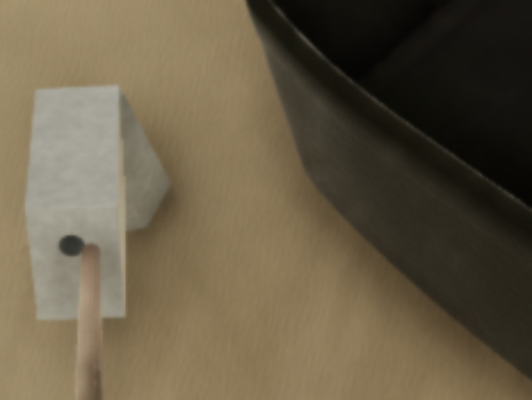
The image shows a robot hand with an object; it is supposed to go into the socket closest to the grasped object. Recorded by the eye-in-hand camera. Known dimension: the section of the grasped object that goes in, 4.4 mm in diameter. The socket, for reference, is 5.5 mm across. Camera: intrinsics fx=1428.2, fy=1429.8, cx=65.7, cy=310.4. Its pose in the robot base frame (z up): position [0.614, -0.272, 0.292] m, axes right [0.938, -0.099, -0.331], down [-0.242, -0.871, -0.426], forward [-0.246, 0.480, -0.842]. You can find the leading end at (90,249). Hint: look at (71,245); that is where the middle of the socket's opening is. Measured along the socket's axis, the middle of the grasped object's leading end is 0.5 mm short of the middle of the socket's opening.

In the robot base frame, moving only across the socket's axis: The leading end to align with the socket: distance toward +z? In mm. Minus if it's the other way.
+1.7
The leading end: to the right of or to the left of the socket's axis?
right
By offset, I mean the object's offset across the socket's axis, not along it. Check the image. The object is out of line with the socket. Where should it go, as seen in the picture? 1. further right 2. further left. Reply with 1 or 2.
2
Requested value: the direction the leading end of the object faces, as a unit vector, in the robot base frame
[-0.06, 0.87, -0.48]
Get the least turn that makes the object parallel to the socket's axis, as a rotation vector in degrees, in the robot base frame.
[7, -1, -3]
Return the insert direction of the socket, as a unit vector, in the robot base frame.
[0.00, 0.93, -0.38]
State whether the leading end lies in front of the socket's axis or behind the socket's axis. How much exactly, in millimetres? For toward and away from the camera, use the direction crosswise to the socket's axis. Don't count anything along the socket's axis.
behind, 0.4 mm
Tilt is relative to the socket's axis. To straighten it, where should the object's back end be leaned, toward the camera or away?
It should be leaned away from the camera.
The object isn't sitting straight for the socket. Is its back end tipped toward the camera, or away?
Toward
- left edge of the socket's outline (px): (58,245)
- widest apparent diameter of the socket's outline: 27 px
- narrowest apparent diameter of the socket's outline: 21 px
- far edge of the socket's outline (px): (71,256)
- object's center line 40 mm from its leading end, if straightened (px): (86,386)
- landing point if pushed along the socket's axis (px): (91,248)
